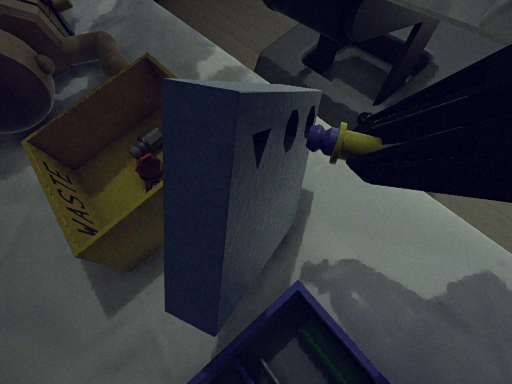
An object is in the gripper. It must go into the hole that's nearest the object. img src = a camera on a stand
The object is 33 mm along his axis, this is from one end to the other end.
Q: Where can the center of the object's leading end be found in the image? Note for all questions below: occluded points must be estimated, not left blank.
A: [308, 136]

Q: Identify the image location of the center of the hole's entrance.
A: [291, 131]

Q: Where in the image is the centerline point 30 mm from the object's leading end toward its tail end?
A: [371, 151]

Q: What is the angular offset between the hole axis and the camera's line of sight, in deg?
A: 75 degrees

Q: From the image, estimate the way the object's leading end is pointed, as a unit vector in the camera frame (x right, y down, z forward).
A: [-0.95, -0.27, 0.18]

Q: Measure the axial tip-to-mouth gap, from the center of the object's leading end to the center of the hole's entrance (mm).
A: 7.2 mm

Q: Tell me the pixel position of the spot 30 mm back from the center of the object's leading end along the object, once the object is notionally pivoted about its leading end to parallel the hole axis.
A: [372, 150]

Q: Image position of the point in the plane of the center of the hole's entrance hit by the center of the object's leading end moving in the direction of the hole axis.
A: [294, 133]

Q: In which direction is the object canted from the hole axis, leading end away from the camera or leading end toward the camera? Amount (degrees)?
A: toward, 9 degrees

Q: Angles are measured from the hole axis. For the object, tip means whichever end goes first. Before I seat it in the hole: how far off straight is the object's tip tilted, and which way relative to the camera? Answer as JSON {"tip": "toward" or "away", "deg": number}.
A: {"tip": "toward", "deg": 9}

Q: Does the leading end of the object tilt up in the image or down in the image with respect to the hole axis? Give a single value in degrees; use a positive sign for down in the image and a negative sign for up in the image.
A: -1

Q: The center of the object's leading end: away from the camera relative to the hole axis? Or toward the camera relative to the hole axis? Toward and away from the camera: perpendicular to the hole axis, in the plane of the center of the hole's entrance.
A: away
